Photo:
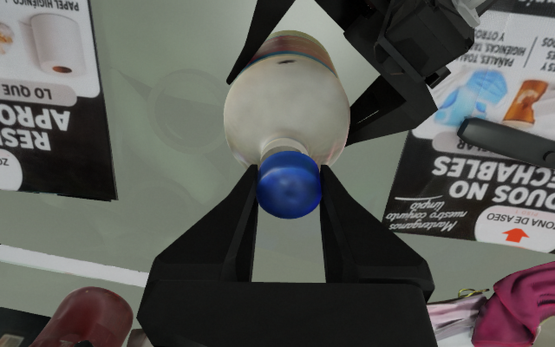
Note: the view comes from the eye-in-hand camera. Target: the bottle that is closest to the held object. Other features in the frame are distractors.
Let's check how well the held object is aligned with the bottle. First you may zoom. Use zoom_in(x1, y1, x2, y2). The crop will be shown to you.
zoom_in(240, 130, 340, 230)
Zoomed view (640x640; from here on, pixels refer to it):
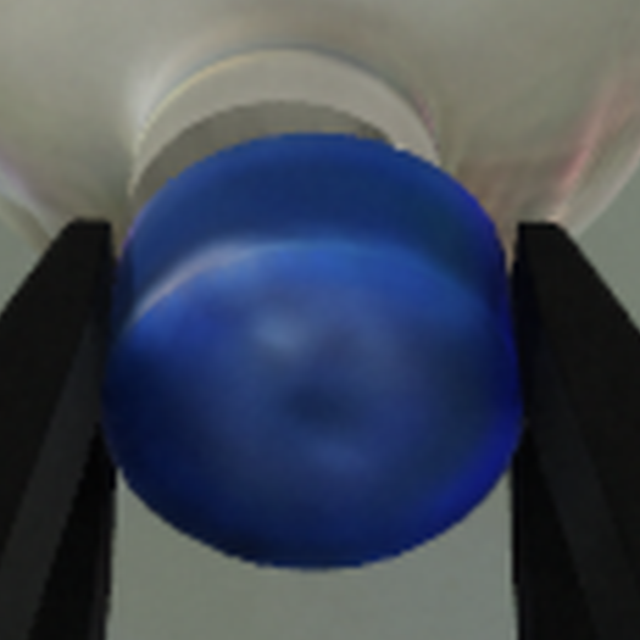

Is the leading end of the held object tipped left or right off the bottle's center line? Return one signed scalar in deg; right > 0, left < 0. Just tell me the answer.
0

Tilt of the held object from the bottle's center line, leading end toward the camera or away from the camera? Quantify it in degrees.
toward, 9°
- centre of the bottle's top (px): (283, 248)
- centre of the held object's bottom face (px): (312, 294)
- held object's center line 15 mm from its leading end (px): (311, 435)
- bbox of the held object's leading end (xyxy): [115, 132, 510, 440]
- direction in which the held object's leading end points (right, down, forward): [0.03, -0.62, 0.78]
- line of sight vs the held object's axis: 39°
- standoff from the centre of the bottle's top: 0.71 cm
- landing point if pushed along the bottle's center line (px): (313, 247)
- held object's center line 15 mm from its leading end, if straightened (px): (310, 406)
